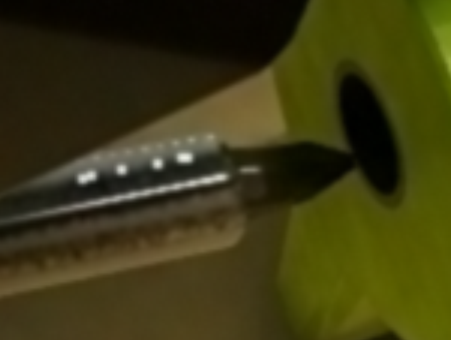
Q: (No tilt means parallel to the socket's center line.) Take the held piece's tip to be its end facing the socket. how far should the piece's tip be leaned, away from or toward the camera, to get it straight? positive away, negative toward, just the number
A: -7°
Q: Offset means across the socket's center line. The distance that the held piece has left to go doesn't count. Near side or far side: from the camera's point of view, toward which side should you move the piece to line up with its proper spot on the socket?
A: Near side
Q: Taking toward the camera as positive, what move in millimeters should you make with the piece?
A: 1.2 mm
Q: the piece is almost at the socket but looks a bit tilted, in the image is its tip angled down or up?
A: its tip is angled down.
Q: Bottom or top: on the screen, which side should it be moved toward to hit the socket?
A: top
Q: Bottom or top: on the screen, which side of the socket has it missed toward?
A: bottom
